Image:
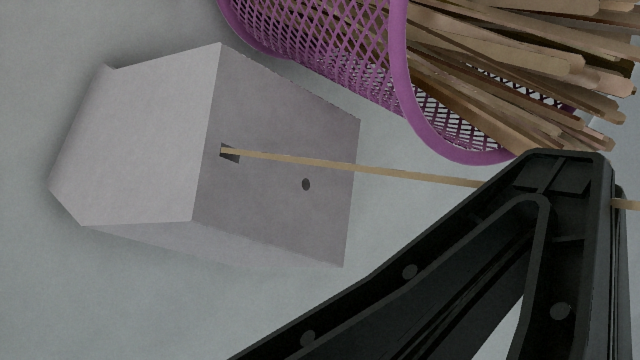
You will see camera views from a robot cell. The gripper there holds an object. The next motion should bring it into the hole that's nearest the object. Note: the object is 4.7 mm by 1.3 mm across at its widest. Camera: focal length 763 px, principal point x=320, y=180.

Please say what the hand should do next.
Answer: Swing the object's back end 8.6 degrees toward the top of the picture and 9.8 degrees further from the camera, pivoting on its leading end. Roll it 13.2 degrees clockwise, as seen from its back end. Move the object 1 mm toward the bottom of the picture and 7 mm further from the camera. Then push it straight in.
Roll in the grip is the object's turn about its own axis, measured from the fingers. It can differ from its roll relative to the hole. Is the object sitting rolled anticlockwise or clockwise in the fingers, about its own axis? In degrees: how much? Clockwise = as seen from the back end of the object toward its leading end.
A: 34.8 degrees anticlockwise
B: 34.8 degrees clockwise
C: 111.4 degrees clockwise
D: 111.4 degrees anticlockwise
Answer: A
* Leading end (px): x=225, y=150
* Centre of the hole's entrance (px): x=230, y=153
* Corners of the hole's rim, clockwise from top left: x=221, y=142, x=240, y=150, x=238, y=163, x=219, y=156
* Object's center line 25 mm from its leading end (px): x=287, y=158
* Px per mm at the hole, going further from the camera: 2.8
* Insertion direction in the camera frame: [-0.77, 0.06, 0.64]
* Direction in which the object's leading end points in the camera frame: [-0.66, -0.11, 0.74]
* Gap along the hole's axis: 6 mm
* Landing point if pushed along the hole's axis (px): x=210, y=152
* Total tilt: 13.0 degrees
